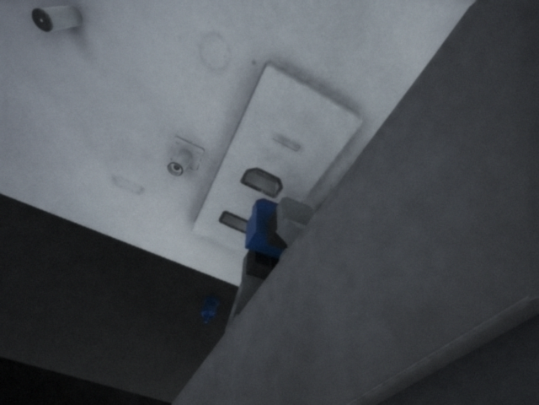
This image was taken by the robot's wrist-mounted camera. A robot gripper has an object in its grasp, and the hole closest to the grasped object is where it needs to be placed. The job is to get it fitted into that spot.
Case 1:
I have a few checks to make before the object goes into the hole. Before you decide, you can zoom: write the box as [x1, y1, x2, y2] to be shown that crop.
[210, 170, 340, 300]
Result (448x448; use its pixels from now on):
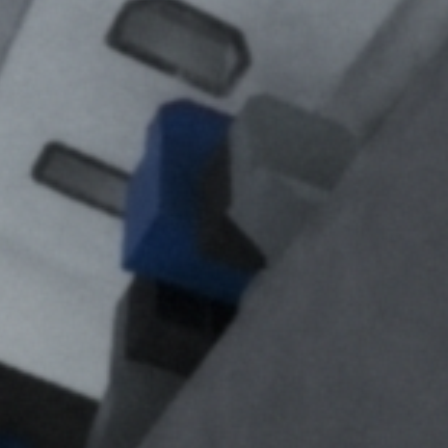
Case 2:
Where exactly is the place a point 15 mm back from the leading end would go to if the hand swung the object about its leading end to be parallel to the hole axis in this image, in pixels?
[198, 197]
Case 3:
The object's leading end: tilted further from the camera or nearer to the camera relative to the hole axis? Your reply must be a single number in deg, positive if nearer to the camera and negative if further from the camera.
+1
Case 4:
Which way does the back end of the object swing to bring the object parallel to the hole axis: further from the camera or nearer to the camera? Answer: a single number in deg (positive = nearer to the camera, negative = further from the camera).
+1
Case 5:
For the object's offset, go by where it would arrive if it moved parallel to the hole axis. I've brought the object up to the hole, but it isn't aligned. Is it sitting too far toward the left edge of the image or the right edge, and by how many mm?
The right edge, 7 mm
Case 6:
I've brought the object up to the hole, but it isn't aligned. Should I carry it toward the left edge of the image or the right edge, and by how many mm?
The left edge, 7 mm
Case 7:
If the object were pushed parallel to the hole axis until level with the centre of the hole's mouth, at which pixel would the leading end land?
[221, 66]
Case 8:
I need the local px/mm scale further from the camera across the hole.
5.0
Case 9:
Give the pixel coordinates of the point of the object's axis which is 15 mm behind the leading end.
[211, 200]
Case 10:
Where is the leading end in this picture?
[210, 129]
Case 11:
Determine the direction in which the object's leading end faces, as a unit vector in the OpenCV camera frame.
[-0.01, -0.65, 0.76]
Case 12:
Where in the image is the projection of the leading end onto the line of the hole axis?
[169, 105]
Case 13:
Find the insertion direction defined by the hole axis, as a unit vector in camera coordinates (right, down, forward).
[0.12, -0.61, 0.78]
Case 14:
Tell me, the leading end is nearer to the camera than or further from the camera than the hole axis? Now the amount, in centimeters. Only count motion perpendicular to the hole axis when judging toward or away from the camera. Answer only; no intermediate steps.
0.3 cm further
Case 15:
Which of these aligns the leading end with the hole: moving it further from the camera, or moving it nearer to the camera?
Nearer
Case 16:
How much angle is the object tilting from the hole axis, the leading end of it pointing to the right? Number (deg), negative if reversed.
-7
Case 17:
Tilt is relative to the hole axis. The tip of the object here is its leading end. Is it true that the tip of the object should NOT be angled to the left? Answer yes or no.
yes
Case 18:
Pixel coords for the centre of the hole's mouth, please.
[183, 43]
